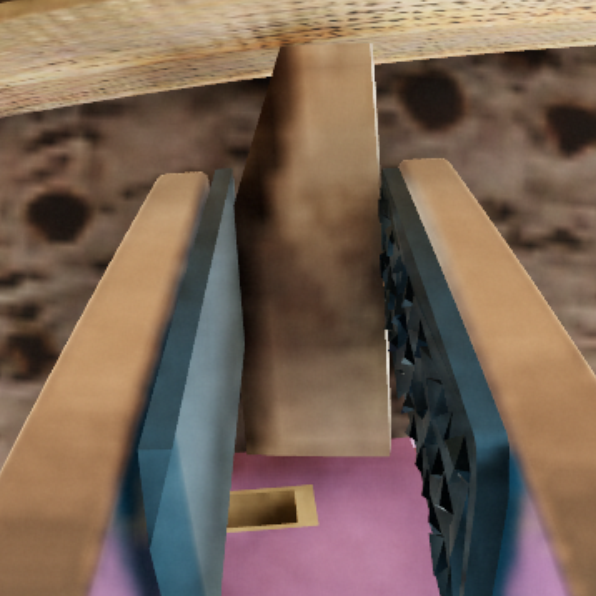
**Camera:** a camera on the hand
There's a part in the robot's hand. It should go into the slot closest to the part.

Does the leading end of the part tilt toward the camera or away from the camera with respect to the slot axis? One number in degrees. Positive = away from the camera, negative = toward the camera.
-1
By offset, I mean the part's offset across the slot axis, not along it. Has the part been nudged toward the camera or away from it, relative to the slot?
Away from it
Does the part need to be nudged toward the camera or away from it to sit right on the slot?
Toward it
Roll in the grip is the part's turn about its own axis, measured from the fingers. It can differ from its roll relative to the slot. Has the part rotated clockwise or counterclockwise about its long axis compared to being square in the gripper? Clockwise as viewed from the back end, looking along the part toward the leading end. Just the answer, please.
clockwise
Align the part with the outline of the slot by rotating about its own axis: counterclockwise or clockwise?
counterclockwise
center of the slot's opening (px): [216, 511]
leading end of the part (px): [320, 445]
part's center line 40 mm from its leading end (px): [301, 128]
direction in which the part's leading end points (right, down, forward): [0.06, 0.97, 0.24]
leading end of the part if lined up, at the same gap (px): [212, 477]
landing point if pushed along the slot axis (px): [322, 479]
